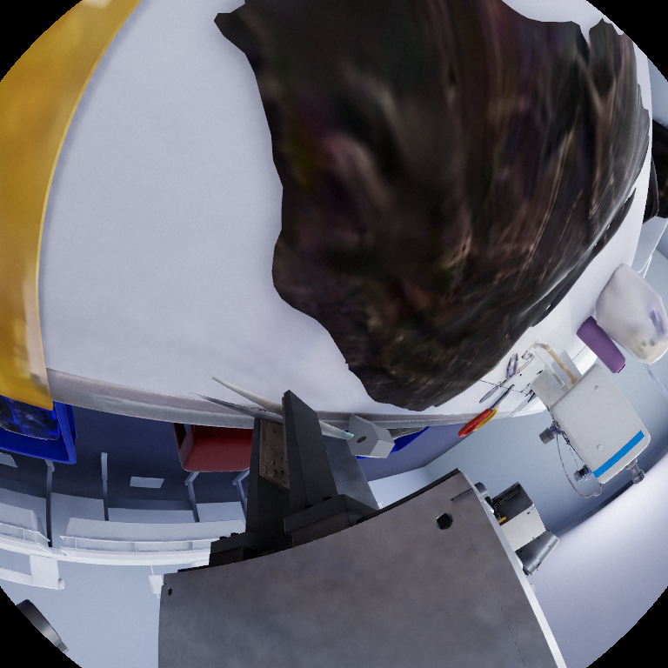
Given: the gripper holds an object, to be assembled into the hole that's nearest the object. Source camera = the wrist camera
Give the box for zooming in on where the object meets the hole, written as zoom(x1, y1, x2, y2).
zoom(290, 390, 390, 490)
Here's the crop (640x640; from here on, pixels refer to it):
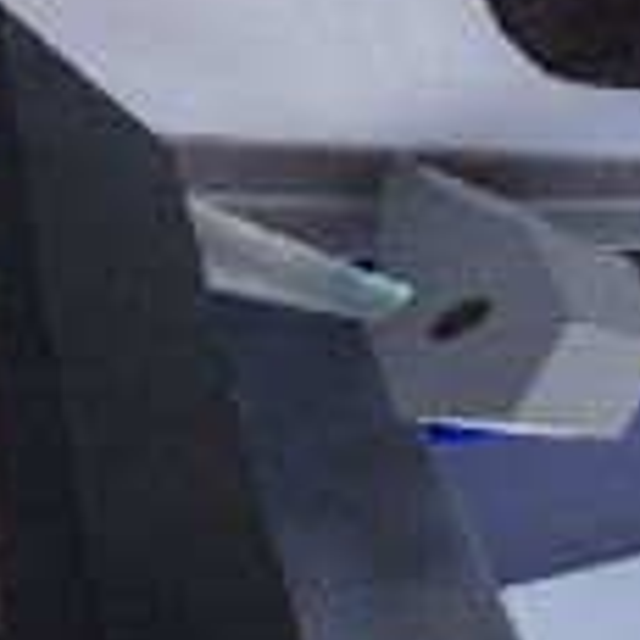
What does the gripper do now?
Tilt the object's back end 2.0° away from the camera, pivoting on its leading end. Shift the object 4.8 mm away from the camera. Then slide it straight in.
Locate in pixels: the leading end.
(388, 304)
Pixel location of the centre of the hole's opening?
(461, 319)
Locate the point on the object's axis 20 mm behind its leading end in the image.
(315, 283)
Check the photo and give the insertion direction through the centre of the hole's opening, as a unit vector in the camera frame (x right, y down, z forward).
[0.51, 0.42, 0.75]
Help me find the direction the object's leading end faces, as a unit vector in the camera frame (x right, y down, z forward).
[0.48, 0.43, 0.77]
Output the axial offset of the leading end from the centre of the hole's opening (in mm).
31.0 mm
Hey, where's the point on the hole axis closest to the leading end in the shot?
(358, 292)
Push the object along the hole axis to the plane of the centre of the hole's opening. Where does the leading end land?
(489, 329)
